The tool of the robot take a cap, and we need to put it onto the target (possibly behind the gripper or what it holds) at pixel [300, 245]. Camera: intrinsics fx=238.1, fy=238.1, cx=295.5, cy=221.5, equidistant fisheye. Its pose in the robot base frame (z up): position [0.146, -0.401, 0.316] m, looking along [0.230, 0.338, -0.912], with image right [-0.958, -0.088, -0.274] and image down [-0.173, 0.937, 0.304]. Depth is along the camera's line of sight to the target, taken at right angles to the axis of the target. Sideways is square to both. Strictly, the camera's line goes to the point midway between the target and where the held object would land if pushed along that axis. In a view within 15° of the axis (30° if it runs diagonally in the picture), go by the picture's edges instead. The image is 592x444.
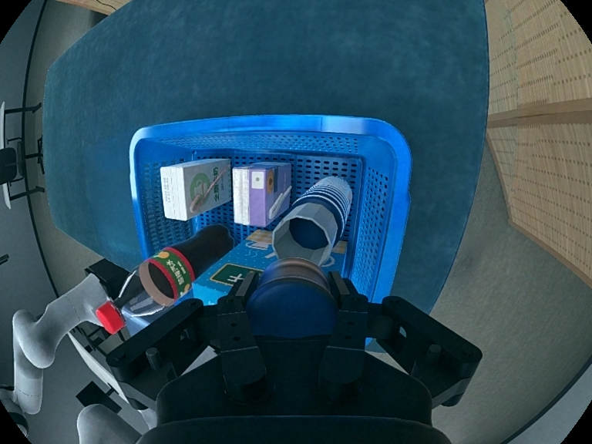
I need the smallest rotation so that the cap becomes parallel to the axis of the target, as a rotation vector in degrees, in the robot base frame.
[-9, 14, 0]
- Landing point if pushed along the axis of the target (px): (299, 279)
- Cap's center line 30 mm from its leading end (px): (292, 316)

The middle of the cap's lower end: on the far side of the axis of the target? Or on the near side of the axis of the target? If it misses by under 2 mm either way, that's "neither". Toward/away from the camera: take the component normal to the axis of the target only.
Far side

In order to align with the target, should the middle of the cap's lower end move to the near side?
Yes

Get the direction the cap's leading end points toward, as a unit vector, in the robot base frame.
[0.24, 0.16, -0.96]

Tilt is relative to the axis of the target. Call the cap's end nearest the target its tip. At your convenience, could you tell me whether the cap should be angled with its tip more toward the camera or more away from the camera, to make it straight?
Toward

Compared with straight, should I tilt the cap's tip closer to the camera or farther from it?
Closer to the camera.
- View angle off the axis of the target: 28°
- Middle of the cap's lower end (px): (293, 291)

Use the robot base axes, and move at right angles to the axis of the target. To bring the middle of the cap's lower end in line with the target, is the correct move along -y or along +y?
-y

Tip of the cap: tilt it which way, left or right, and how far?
10° to the right
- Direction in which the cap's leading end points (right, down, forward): [0.02, -0.18, 0.98]
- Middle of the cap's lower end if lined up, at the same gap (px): (294, 254)
